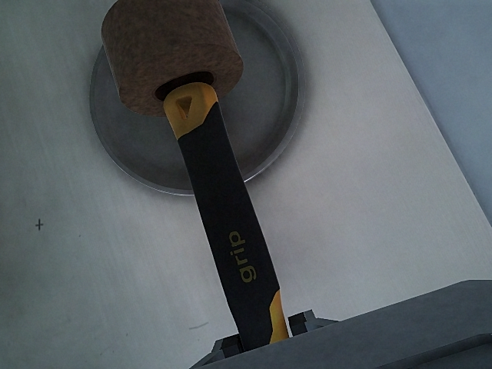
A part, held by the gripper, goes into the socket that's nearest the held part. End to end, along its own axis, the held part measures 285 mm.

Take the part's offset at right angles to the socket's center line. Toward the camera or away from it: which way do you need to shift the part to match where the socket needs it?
Toward
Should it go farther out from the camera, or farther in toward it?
Farther in toward the camera, 5.0 mm.
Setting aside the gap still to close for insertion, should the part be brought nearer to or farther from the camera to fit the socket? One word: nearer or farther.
nearer
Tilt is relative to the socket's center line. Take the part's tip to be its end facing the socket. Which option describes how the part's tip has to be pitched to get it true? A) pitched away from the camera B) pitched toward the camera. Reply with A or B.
B
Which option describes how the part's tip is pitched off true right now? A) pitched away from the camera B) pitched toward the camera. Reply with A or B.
A
